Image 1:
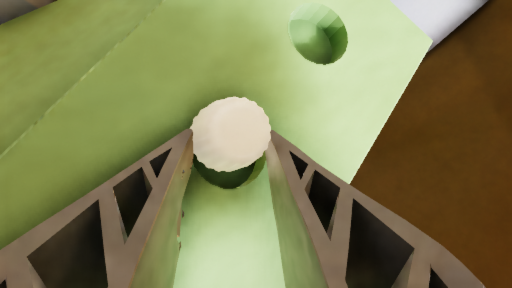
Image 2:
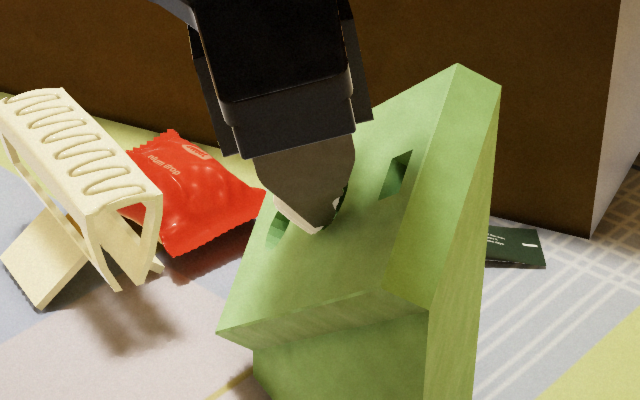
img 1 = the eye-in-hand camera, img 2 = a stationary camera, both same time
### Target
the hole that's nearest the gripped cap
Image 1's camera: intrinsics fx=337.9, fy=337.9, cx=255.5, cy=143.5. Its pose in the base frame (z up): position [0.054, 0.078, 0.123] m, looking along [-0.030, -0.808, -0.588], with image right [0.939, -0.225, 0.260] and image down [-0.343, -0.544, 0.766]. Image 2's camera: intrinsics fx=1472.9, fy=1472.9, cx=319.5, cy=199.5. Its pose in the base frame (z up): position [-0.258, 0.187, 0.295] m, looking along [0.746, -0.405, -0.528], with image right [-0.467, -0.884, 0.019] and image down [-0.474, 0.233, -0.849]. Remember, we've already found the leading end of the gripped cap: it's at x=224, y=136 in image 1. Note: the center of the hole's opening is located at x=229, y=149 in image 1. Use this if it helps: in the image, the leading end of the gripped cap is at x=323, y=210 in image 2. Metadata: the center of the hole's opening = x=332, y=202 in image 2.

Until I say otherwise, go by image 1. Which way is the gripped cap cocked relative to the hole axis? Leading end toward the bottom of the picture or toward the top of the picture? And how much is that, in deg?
Up, 6°

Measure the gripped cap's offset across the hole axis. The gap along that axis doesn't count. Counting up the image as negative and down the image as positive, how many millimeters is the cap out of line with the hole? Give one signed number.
-3 mm

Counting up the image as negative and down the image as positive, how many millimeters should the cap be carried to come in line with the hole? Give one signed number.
+3 mm
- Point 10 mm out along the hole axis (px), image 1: x=241, y=140
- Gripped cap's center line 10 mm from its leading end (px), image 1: x=235, y=132
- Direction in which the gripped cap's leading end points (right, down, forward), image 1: [-0.31, 0.07, 0.95]
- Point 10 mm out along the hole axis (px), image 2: x=301, y=187
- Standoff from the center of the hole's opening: 1 mm
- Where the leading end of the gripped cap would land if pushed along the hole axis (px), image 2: x=327, y=211
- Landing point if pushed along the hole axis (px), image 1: x=223, y=137

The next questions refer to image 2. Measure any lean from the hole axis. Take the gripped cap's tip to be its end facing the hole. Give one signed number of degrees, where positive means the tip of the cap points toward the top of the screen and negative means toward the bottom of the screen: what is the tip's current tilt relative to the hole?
-6

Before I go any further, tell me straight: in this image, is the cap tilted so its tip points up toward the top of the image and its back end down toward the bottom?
No

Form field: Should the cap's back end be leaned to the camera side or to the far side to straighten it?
The back end should be leaned 3° to the far side.

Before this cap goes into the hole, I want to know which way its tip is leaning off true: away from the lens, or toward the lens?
Away from the lens
